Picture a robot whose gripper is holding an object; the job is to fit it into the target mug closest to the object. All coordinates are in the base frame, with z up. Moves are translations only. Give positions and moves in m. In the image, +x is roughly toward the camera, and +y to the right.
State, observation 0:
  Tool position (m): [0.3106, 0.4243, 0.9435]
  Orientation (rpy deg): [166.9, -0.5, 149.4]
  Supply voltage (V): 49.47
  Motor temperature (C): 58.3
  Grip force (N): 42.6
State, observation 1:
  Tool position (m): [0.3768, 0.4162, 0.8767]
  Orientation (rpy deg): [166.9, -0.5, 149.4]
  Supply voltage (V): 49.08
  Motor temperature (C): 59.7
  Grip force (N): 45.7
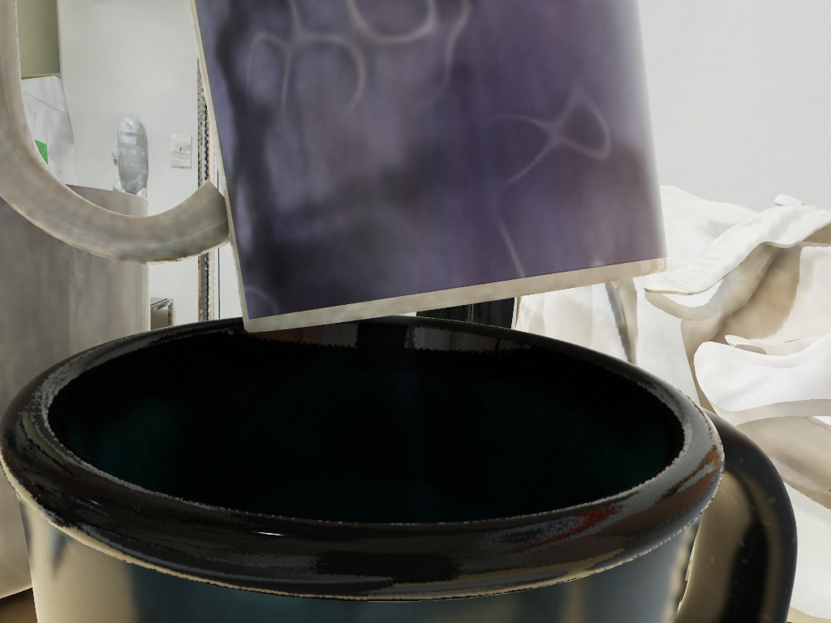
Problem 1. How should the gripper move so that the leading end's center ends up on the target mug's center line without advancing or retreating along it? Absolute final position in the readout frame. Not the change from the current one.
[0.3842, 0.4051, 0.8767]
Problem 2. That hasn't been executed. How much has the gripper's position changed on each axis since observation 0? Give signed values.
[0.0662, -0.0081, -0.0668]
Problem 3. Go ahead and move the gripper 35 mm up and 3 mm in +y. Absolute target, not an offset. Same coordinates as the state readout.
[0.3768, 0.4192, 0.9117]
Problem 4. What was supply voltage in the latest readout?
49.08 V
